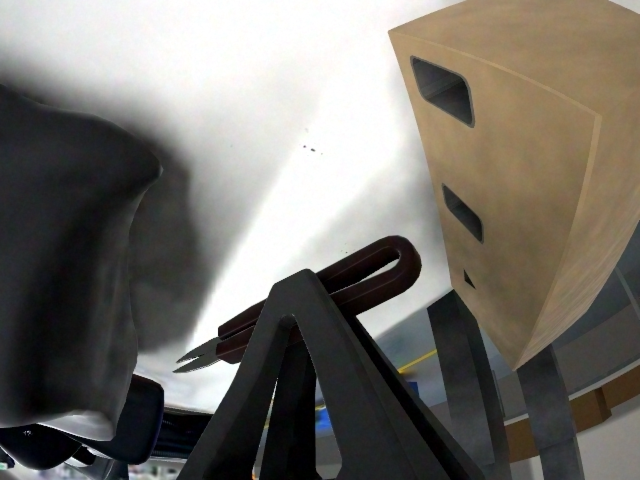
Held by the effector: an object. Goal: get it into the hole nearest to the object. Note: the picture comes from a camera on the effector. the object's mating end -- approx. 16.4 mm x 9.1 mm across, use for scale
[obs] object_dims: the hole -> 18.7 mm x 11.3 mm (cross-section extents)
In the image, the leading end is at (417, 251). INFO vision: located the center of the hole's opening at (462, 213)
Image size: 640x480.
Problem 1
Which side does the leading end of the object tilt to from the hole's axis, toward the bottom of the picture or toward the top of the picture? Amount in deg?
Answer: 3° down
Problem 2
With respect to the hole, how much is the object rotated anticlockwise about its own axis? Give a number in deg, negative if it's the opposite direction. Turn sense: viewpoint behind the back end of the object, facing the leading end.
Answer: 7
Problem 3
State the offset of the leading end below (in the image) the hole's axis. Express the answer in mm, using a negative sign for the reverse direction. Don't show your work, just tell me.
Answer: 2.2
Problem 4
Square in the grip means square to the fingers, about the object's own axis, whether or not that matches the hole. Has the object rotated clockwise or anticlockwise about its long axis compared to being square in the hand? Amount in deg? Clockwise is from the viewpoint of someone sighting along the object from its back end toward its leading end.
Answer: 6° anticlockwise
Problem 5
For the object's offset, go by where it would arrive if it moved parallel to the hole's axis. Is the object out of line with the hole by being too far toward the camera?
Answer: Yes
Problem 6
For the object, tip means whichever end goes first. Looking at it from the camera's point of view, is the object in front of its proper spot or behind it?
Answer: front
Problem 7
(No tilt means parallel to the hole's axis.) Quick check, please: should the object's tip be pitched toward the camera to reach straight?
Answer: No
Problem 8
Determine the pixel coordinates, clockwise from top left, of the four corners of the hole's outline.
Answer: (442, 182), (481, 220), (482, 244), (446, 207)
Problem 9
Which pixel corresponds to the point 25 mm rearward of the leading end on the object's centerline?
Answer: (340, 290)
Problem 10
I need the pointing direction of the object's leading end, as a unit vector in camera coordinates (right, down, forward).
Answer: [0.82, -0.47, -0.32]
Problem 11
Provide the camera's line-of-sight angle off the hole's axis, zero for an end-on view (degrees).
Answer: 70
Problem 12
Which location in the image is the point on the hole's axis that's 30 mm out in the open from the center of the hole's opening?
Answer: (377, 266)
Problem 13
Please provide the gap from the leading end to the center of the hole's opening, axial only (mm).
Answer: 18.6
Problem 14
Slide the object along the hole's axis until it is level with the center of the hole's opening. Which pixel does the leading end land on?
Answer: (470, 216)
